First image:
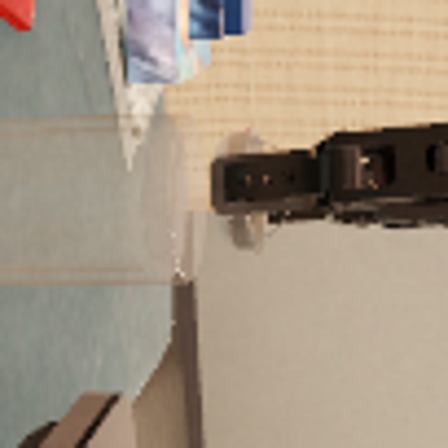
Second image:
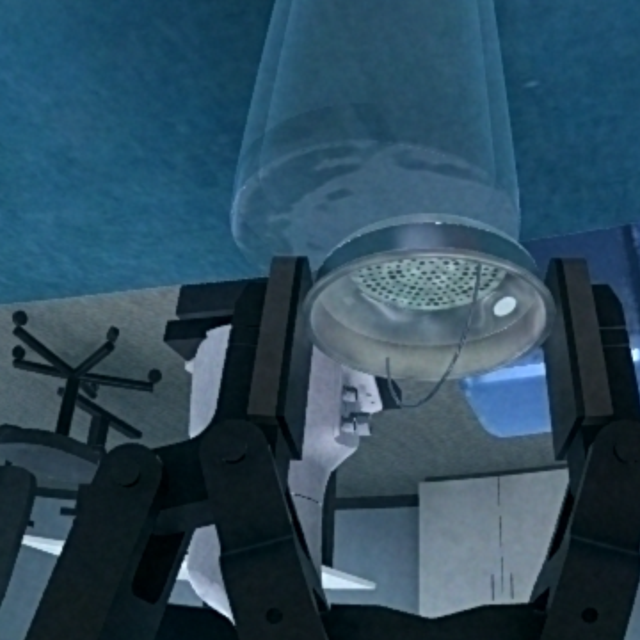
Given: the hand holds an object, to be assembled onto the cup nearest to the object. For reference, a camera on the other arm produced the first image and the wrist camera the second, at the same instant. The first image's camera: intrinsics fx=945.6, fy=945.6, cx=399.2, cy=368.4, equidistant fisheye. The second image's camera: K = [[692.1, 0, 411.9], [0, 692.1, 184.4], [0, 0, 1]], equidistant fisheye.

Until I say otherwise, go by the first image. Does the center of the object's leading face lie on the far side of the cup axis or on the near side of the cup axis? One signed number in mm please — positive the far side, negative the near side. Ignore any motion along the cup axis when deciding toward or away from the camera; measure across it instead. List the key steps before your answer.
The first image: leading end at [219, 191], cup at [189, 198]
The second image: leading end at [427, 266], cup at [374, 238]
Let g be the gap along the axis, d the offset away from the first image's camera, and s the offset downward in the first image
s ≈ -2.5 mm
In the first image it looks 12.1 mm out along the axis: 0.97 g + 0.22 d = 12.1
In the second image it looks 11.7 mm across the axis (right is positive): 0.99 d + 0.16 s = 11.7
Solving: g = 9.7 mm, d = 12.2 mm
Answer: +12.2
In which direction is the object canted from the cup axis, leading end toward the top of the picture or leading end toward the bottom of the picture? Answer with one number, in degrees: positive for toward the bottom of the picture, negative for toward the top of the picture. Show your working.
Leading end at [219, 191]
10 mm back along its center line: [244, 190]
If it were straight, that would be at [244, 191]
The difference has a component of 1.3 px toward the top of the picture
At about 2.5 px/mm, that's 1.3 / 2.5 = 0.5 mm
Its tail end leans asin(0.5 / 10) = 3° that way, so its leading end points toward the bottom of the picture
Answer: +3
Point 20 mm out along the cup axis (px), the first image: [239, 197]
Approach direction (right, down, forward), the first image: [-1.00, -0.02, 0.00]
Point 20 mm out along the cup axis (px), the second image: [371, 316]
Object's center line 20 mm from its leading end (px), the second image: [428, 348]
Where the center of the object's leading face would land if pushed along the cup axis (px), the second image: [427, 229]
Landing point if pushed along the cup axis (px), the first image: [196, 191]
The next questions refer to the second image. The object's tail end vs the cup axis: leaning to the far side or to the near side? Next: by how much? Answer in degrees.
3 deg to the near side
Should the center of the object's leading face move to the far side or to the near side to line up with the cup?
Far side
